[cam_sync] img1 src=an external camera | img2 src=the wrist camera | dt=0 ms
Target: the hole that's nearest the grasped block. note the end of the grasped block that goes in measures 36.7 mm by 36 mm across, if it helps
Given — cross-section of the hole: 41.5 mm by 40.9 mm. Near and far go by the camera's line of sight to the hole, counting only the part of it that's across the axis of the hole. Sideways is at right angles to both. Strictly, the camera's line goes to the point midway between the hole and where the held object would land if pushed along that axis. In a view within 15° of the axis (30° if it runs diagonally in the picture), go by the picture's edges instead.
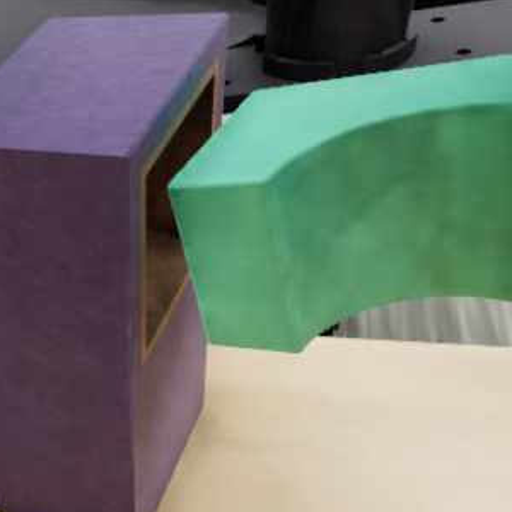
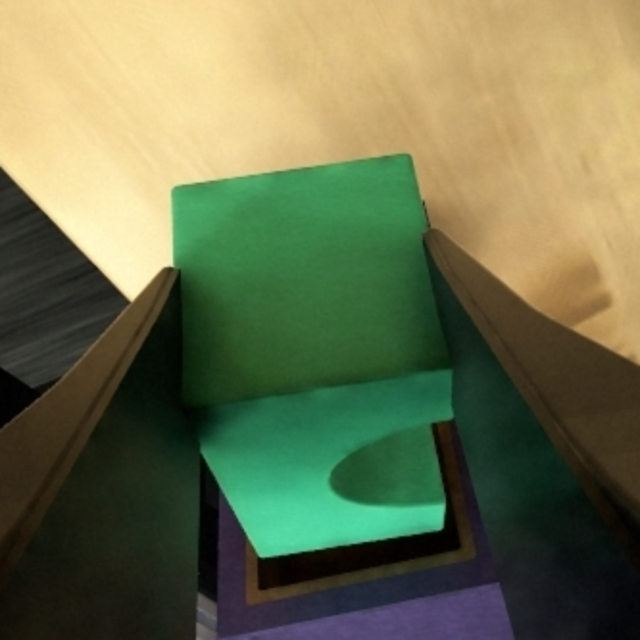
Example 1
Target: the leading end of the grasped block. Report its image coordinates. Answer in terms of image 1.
(229, 218)
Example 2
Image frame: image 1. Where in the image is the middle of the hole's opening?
(180, 213)
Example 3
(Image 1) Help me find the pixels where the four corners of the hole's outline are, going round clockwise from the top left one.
(215, 72), (205, 240), (145, 351), (145, 176)
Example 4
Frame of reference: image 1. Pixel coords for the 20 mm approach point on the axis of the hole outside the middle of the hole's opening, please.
(288, 224)
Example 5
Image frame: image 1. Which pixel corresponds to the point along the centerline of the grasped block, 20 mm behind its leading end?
(340, 215)
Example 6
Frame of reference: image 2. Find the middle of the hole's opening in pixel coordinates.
(349, 480)
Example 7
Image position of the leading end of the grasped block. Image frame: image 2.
(340, 456)
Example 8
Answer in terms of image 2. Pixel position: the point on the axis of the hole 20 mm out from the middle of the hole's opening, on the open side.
(325, 427)
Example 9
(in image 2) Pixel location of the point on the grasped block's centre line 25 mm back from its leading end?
(331, 409)
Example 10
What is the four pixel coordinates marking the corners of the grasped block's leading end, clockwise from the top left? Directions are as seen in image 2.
(246, 390), (411, 365), (444, 530), (259, 559)
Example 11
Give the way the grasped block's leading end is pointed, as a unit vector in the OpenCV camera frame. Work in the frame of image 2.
[0.06, 0.56, 0.82]
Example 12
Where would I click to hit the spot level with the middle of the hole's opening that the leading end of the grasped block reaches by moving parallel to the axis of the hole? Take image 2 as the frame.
(350, 480)
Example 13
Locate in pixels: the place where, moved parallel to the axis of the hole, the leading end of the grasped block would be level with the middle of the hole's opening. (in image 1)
(179, 213)
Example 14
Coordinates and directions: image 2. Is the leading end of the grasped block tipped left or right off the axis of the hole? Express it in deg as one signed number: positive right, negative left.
-5
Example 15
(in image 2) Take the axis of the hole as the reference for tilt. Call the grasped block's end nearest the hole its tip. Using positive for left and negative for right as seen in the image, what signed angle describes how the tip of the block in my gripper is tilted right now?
5°
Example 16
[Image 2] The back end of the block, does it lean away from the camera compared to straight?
No
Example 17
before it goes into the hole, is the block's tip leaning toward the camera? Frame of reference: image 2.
no
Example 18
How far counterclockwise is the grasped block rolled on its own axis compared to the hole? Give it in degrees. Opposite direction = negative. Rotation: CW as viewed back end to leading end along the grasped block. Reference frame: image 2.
+1
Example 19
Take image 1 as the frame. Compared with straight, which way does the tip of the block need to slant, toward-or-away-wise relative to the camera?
Toward the camera
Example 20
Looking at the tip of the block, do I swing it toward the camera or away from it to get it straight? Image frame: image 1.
Toward
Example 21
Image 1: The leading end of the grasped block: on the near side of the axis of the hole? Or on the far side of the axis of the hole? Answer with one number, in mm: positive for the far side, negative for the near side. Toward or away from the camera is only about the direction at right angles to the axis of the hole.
-0.4
